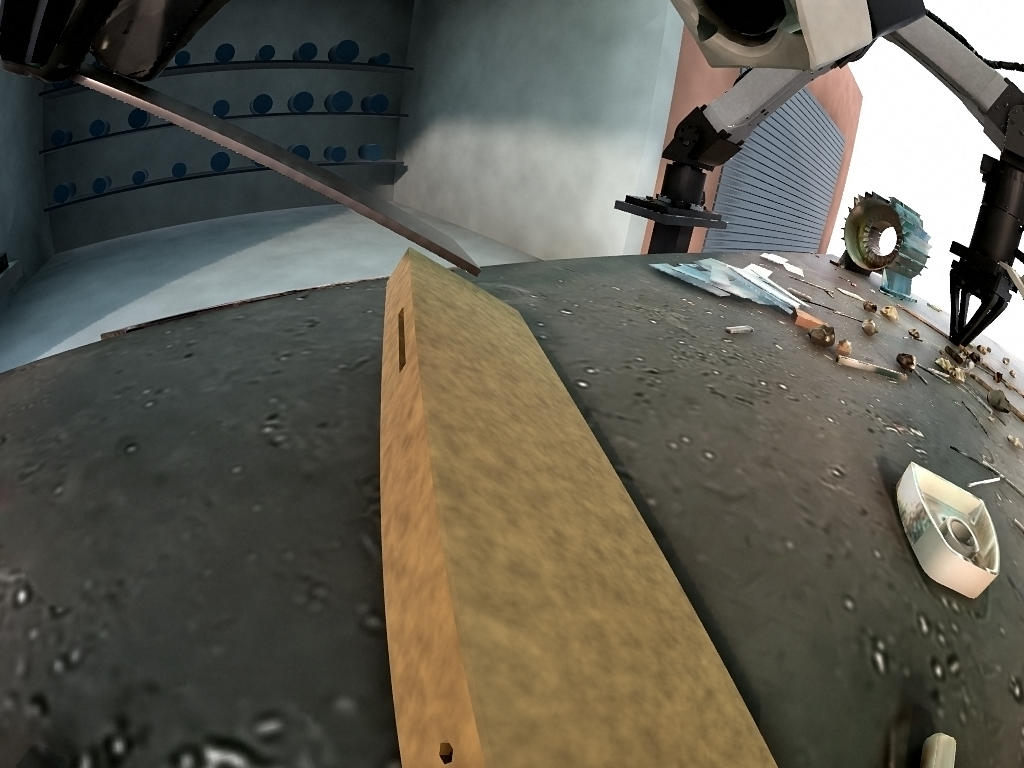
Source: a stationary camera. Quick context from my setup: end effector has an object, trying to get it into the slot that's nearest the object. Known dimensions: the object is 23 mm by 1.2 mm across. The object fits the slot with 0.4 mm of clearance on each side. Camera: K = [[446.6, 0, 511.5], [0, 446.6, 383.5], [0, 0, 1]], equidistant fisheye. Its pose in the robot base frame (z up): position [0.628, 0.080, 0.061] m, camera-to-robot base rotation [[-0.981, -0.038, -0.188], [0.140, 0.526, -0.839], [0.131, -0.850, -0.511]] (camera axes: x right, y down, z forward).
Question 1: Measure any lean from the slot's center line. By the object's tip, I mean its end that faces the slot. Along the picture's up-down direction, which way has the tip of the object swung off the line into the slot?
Upward
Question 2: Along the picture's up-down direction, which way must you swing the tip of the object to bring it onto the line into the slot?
Downward
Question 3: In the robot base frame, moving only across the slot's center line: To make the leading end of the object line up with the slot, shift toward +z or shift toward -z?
-z
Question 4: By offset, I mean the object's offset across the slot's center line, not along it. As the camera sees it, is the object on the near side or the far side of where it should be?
the near side
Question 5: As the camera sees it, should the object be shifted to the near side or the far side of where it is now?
the far side
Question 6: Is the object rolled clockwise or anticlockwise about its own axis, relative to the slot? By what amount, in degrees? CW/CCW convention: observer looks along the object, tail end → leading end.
4 deg anticlockwise
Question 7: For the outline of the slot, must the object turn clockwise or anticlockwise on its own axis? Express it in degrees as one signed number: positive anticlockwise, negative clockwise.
-4
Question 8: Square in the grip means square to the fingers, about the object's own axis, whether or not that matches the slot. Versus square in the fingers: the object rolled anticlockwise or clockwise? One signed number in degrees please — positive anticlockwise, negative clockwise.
5
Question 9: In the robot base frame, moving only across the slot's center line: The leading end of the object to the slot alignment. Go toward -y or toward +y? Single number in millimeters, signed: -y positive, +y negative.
7.4
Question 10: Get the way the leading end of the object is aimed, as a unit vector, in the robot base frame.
[-0.88, -0.09, -0.46]
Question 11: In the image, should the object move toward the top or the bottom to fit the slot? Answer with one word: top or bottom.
bottom
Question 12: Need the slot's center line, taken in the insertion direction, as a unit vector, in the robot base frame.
[-0.87, -0.08, -0.48]
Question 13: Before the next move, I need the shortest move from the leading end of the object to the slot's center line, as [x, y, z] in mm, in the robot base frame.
[10.1, -7.4, -17.1]
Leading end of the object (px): (463, 255)
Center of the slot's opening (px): (401, 335)
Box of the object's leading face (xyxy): [449, 238, 482, 278]
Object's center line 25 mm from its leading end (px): (315, 175)
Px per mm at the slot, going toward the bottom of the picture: 5.6
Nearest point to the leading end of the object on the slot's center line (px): (397, 333)
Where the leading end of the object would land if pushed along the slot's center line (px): (468, 257)
